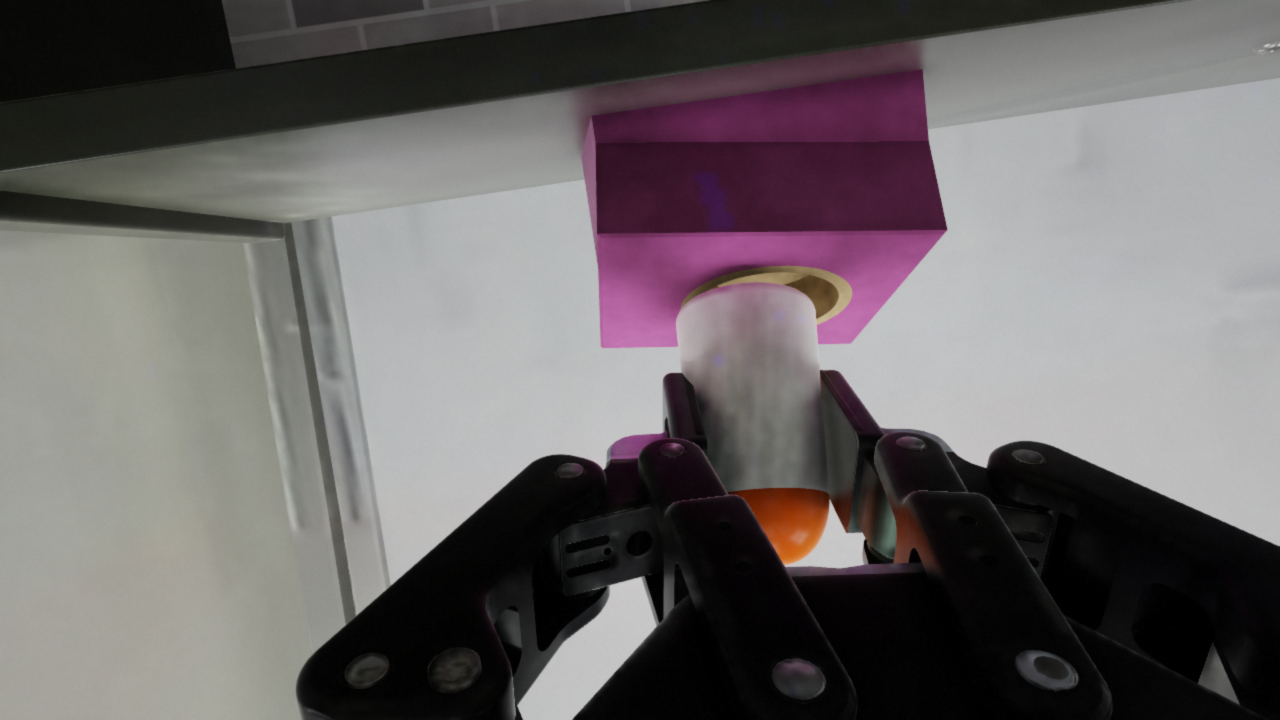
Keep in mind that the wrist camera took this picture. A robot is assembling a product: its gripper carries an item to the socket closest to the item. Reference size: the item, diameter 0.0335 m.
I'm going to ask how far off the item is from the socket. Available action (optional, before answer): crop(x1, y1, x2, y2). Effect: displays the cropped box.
crop(520, 220, 950, 650)
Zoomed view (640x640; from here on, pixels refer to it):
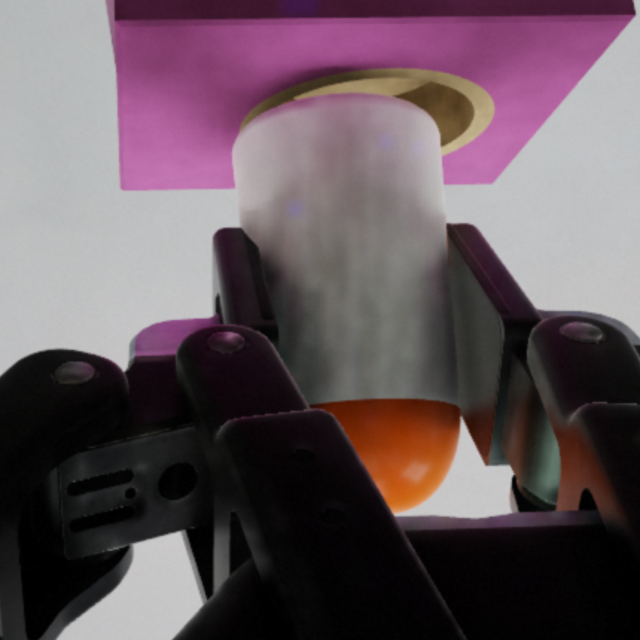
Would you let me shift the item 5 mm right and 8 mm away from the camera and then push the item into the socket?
Yes. It's already straight, so go ahead.
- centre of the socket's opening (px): [364, 127]
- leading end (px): [333, 132]
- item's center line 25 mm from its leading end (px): [346, 278]
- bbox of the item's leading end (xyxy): [234, 86, 434, 171]
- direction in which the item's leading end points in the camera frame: [-0.03, -0.93, 0.36]
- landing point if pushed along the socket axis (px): [331, 111]
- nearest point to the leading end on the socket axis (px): [366, 147]
